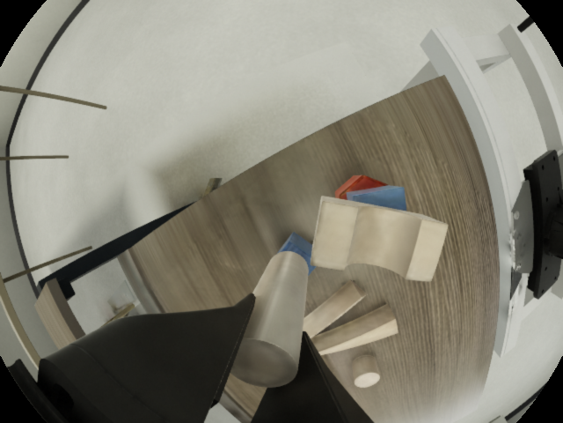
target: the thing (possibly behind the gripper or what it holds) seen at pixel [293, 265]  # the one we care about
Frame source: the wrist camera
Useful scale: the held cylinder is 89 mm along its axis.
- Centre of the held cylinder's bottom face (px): (288, 270)
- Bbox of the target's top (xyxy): [268, 240, 320, 288]
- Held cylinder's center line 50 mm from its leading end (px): (275, 309)
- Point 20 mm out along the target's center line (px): (290, 276)
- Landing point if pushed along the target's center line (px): (290, 262)
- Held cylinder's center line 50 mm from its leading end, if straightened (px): (274, 309)
